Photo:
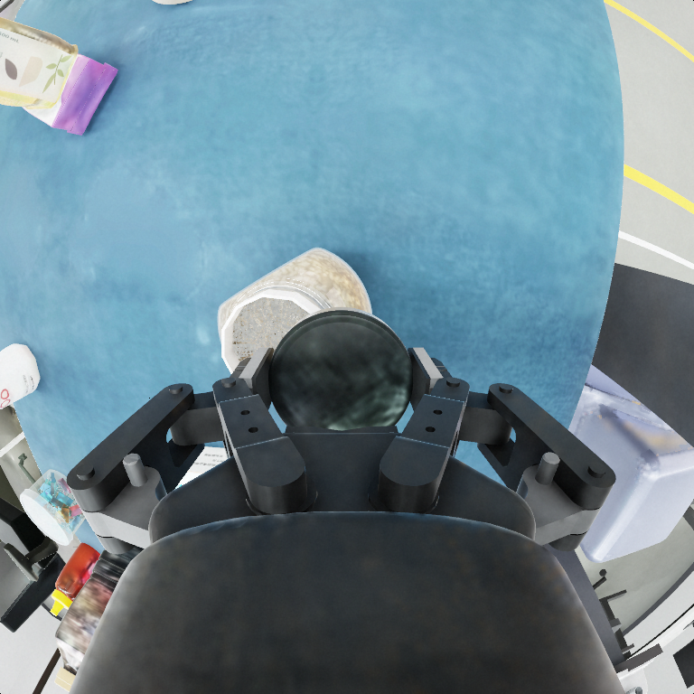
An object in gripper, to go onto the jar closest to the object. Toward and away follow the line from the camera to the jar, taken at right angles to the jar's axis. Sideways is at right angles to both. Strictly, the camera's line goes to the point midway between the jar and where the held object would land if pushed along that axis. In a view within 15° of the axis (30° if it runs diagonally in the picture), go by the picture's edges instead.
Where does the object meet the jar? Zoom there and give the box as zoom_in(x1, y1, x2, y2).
zoom_in(80, 210, 510, 640)
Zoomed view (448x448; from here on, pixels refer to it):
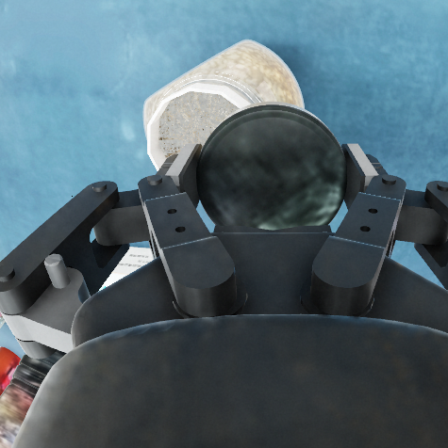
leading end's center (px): (271, 171)
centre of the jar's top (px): (201, 147)
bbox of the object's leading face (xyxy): [202, 101, 341, 234]
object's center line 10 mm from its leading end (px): (271, 178)
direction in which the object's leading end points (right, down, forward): [-0.02, -0.22, 0.98]
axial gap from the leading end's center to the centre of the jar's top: 6.2 mm
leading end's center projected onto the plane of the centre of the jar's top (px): (272, 166)

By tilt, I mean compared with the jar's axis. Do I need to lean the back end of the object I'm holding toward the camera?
No.

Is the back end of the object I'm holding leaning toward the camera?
Yes.

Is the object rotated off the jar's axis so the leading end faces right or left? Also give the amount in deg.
1° left
